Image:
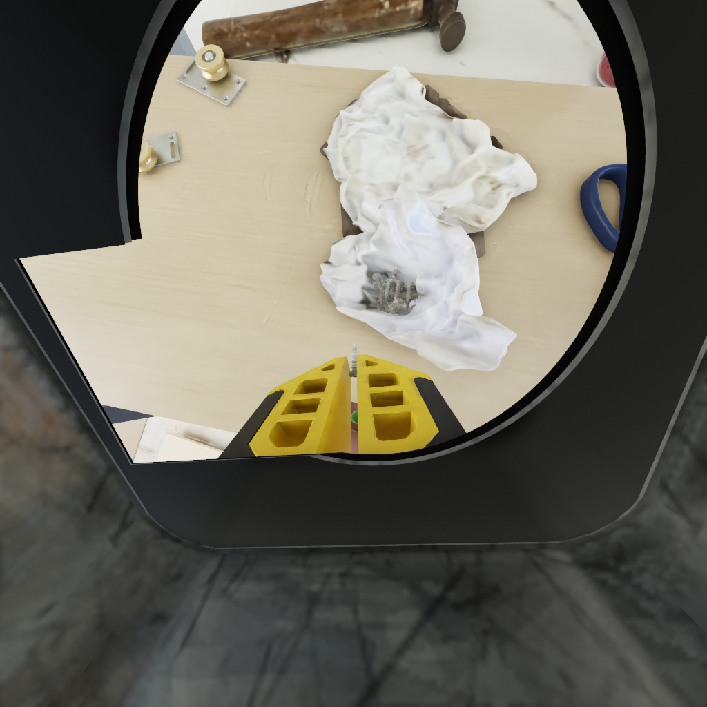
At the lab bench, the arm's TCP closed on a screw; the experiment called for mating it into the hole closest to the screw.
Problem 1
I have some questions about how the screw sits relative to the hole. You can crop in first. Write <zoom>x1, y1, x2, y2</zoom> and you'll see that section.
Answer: <zoom>290, 310, 430, 450</zoom>
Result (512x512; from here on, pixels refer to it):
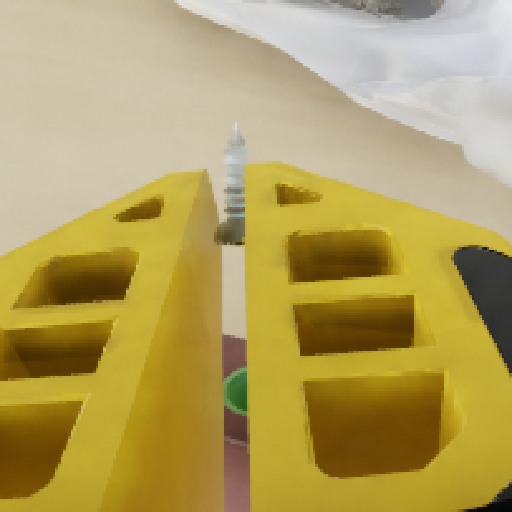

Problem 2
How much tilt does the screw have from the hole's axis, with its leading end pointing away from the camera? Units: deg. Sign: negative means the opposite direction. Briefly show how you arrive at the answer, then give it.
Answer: If it were straight, the screw would be seen about 62° from end-on
It's seen about 73° from end-on
Its tail end leans 73 - 62 = 11° away from the camera, so its leading end points toward the camera
=> -11

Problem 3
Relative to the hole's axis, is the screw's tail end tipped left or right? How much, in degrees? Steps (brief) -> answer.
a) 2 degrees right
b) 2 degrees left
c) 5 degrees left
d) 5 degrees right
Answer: Leading end at (236, 242)
10 mm back along its center line: (236, 170)
If it were straight, that would be at (233, 174)
The difference has a component of 3.1 px right
At about 7.56 px/mm, that's 3.1 / 7.56 = 0.4 mm
Its tail end leans asin(0.4 / 10) = 2° that way, so its leading end points left
=> a

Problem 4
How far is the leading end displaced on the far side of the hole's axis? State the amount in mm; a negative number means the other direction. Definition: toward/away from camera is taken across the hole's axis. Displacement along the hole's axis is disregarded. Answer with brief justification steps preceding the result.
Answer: Leading end at (236, 242), hole at (260, 390)
Gap along the axis ≈ 28.9 mm
Pushed straight in, it lands at (245, 414)
Its miss has a component of 23.3 px toward the camera
Scale that way ≈ 4.31 px/mm
Offset = 23.3 / 4.31 = 5.4 mm
=> -5.4

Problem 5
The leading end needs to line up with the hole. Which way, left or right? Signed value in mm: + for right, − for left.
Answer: 2.5

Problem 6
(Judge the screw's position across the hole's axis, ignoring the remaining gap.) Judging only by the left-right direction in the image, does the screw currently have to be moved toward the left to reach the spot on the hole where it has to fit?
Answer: No

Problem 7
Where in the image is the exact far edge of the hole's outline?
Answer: (259, 368)

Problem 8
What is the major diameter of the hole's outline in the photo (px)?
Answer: 70

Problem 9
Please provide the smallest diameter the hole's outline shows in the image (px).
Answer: 45

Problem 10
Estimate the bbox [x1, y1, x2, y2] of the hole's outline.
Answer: [226, 368, 295, 413]

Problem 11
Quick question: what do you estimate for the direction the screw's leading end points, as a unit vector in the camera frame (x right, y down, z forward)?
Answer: [0.01, 0.98, 0.19]

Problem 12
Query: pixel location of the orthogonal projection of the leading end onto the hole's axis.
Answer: (253, 223)
